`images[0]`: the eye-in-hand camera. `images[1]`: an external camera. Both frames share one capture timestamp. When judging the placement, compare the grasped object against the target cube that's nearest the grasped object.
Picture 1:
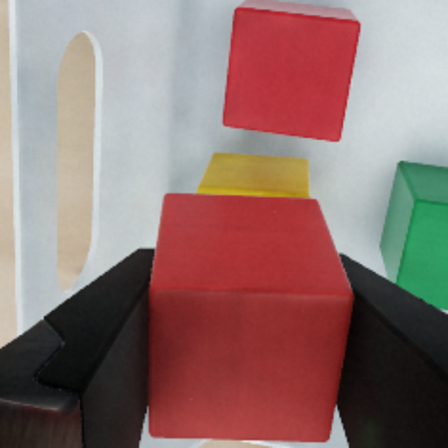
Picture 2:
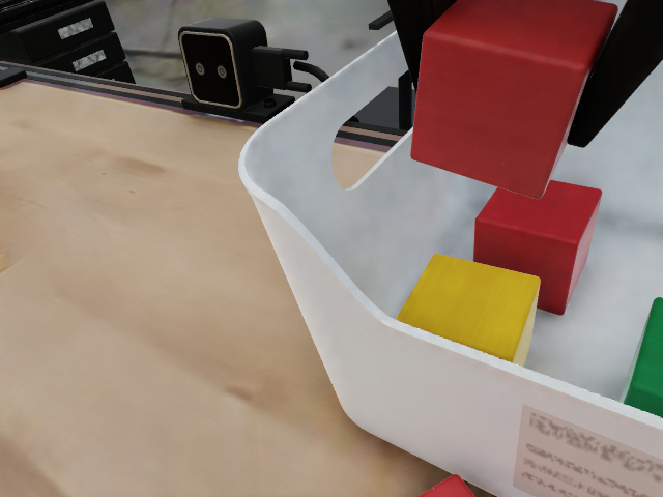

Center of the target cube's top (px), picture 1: (250, 242)
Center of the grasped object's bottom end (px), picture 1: (236, 259)
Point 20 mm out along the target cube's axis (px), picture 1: (243, 282)
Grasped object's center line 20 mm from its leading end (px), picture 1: (242, 327)
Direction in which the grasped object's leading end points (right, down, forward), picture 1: [-0.01, -0.37, 0.93]
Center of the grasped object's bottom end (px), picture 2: (493, 145)
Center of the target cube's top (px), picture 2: (468, 298)
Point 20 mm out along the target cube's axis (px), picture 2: (471, 238)
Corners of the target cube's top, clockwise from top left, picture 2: (433, 250), (542, 275), (513, 359), (391, 322)
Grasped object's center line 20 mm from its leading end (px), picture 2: (512, 65)
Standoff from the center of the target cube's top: 36 mm
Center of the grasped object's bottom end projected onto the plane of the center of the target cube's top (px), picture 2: (485, 260)
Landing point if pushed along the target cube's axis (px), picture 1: (251, 188)
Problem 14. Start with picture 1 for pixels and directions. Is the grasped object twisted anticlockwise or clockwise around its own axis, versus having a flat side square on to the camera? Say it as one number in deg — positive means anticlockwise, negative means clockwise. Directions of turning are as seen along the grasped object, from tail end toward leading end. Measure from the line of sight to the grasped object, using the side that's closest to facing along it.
-8
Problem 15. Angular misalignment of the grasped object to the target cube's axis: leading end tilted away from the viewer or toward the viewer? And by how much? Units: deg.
3 deg toward
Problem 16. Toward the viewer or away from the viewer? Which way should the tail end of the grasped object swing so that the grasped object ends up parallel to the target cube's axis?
Toward
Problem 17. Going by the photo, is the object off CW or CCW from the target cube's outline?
It's off 2° CW.
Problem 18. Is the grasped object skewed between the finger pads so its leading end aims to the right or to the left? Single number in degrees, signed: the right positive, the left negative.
0
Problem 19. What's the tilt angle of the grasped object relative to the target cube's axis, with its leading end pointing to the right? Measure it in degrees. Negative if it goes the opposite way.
-10
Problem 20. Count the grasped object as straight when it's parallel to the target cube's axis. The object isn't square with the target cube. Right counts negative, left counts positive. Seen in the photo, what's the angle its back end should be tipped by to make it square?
10°
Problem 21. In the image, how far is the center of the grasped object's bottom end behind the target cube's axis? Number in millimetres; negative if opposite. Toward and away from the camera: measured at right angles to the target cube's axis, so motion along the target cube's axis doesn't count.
-15
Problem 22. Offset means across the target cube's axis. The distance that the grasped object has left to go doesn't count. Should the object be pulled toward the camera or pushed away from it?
pushed
